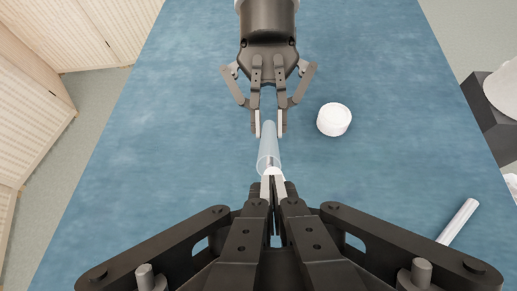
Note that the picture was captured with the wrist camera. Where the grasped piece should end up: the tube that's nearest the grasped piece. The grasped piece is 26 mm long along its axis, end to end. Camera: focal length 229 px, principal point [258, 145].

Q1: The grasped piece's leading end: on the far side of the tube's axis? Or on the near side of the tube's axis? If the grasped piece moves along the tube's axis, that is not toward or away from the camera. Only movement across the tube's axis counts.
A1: Far side

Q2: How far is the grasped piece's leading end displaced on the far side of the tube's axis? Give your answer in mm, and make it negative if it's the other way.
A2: 3.0

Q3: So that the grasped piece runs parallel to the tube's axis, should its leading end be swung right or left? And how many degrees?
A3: Hard to tell from this view: somewhere between 18 degrees left and 16 degrees right. I'd look again from closer, or from another side.

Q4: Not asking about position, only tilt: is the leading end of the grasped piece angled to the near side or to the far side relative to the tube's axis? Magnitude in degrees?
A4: Can't tell exactly from this view: probably between 22 degrees to the near side and 12 degrees to the far side. I'd look again from closer, or from another side.

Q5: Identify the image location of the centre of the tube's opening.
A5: [268, 167]

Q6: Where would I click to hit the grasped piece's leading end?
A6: [273, 175]

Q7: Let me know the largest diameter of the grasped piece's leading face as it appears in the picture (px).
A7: 19 px

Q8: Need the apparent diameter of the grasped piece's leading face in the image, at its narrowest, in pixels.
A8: 18 px

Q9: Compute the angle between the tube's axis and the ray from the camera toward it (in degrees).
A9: 20 degrees

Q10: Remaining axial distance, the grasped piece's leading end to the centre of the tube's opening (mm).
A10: 10.6 mm

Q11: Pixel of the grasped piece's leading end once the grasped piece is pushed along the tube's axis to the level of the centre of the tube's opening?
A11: [272, 170]
